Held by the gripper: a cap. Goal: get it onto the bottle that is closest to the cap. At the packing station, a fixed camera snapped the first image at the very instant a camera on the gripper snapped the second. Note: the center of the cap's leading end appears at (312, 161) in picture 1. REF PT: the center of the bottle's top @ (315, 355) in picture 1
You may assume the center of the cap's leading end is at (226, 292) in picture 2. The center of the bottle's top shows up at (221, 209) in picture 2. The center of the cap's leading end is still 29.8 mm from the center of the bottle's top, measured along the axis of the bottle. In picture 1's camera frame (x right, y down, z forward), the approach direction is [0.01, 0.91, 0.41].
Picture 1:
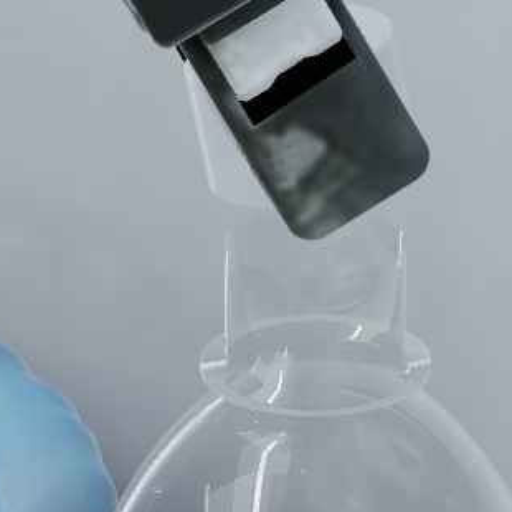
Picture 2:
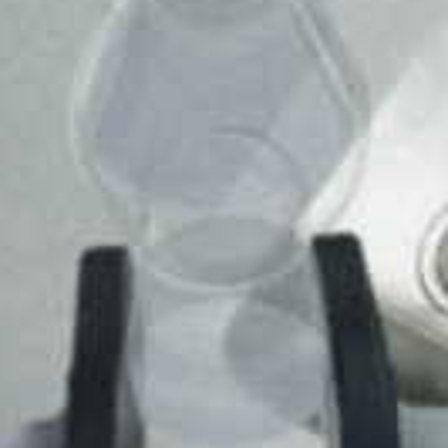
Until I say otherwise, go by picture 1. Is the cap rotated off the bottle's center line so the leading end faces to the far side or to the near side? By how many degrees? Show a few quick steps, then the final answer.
Leading end at (312, 161)
10 mm back along its center line: (299, 95)
If it were straight, that would be at (312, 93)
The difference has a component of 1.1 px to the near side
At about 2.43 px/mm, that's 1.1 / 2.43 = 0.5 mm
Its back end leans asin(0.5 / 10) = 3° that way, so its leading end points to the far side
Answer: far side, 3°

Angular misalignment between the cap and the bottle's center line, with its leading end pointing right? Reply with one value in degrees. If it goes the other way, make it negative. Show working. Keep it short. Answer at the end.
Leading end at (312, 161)
10 mm back along its center line: (299, 95)
If it were straight, that would be at (312, 93)
The difference has a component of 13.2 px left
At about 7.25 px/mm, that's 13.2 / 7.25 = 1.8 mm
Its back end leans asin(1.8 / 10) = 10° that way, so its leading end points right
Answer: 10

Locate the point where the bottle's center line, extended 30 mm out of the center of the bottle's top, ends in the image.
(313, 158)

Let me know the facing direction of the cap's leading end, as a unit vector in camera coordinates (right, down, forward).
[0.20, 0.88, 0.44]

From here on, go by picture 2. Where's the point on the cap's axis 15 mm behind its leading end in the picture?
(229, 364)

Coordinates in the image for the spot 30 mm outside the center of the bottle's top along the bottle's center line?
(222, 292)

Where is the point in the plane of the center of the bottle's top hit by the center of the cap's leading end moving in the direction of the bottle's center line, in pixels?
(224, 210)

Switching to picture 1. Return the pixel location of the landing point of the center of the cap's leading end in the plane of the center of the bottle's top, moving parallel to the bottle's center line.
(314, 357)

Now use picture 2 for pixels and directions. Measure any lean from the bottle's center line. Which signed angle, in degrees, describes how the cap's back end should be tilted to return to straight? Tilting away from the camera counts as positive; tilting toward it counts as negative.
-11°

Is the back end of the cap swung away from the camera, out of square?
Yes
